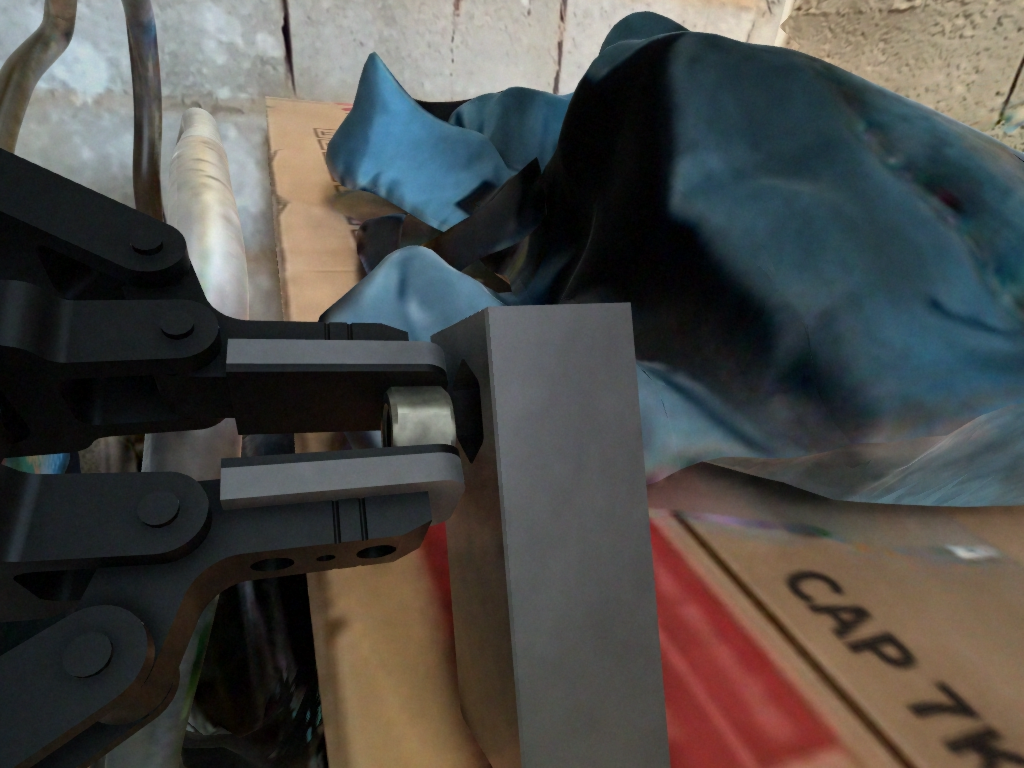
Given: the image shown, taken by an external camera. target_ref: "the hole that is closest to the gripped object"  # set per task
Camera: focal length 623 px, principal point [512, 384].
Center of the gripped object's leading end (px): [445, 430]
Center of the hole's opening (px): [467, 411]
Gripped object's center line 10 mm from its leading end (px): [392, 432]
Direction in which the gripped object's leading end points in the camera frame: [0.94, -0.02, 0.34]
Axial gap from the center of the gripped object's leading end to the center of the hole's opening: 3.1 mm
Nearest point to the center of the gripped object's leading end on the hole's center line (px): [450, 412]
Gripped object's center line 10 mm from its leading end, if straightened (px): [392, 435]
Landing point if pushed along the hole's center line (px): [461, 428]

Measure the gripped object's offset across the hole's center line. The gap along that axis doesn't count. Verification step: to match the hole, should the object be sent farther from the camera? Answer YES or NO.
NO

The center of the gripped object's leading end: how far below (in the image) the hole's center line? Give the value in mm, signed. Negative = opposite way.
3.1

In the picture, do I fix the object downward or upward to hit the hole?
Fix it upward in the picture.

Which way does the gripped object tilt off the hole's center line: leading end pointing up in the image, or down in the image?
Down

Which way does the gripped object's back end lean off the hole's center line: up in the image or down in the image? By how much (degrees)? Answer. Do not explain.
3° up
